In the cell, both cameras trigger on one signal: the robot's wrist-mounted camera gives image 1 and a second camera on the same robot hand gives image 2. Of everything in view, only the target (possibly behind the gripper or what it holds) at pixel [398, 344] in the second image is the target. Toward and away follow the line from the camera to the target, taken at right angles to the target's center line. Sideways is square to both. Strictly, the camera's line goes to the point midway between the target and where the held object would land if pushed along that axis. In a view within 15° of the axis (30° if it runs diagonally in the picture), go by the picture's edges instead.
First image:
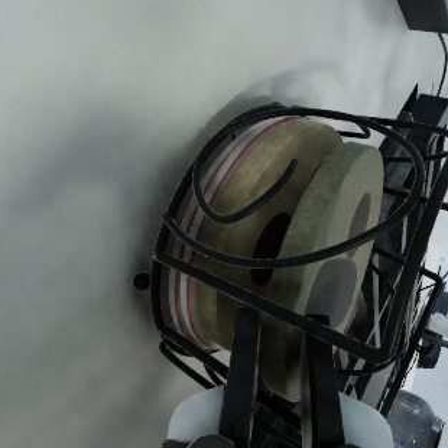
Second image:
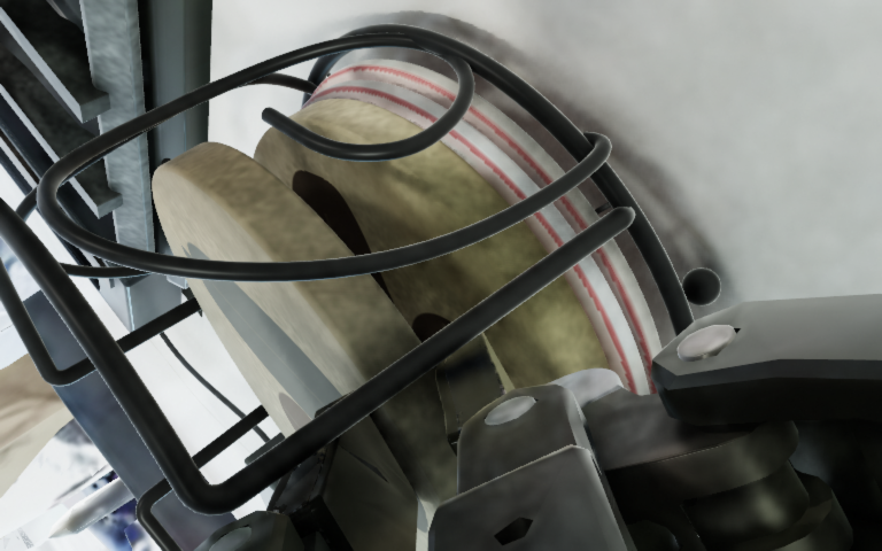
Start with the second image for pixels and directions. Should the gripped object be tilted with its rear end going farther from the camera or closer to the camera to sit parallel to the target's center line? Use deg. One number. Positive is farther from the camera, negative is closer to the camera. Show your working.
If it were straight, the gripped object would be seen about 72° from end-on
It's seen about 77° from end-on
Its rear end leans 77 - 72 = 5° farther from the camera, so its leading end points closer to the camera
=> -5
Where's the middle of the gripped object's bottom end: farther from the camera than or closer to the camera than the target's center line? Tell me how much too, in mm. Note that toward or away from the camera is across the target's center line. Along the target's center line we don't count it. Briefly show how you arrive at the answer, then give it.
The second image: leading end at (343, 371), target at (398, 344)
The first image: leading end at (321, 263), target at (295, 241)
Let g be the gap along the axis, d the offset away from the second image's camera, and s the offset downward in the second image
s ≈ -2.3 mm
In the second image it looks 11.5 mm out along the axis: 0.93 g + 0.38 d = 11.5
In the first image it looks 4.2 mm across the axis (down is positive): -0.83 d - 0.55 s = 4.2
Solving: g = 13.8 mm, d = -3.5 mm
=> closer, 3.5 mm
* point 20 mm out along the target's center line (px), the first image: (339, 259)
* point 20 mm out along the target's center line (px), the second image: (321, 403)
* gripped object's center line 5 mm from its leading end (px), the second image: (322, 386)
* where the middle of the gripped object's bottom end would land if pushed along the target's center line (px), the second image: (397, 331)
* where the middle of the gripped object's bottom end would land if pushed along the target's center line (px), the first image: (292, 250)
